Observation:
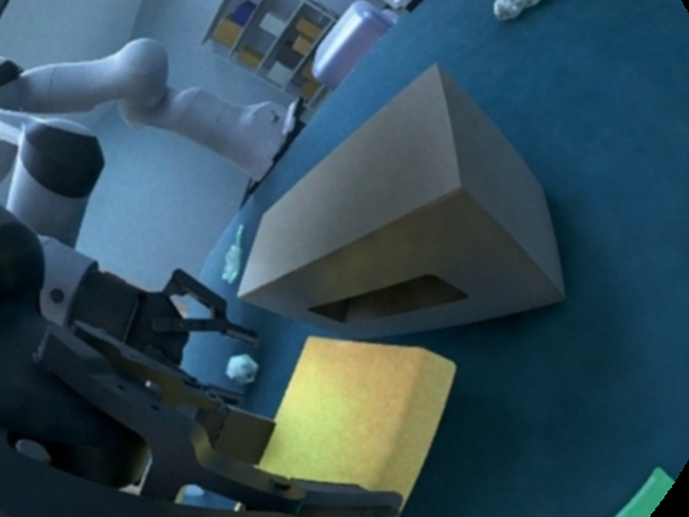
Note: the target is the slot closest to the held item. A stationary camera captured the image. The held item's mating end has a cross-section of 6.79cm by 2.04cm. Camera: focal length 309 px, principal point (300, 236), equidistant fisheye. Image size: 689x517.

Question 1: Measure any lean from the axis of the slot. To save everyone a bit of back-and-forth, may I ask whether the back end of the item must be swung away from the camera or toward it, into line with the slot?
Toward
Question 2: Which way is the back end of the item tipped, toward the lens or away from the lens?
Away from the lens
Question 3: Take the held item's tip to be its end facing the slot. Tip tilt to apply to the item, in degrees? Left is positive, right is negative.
+9°
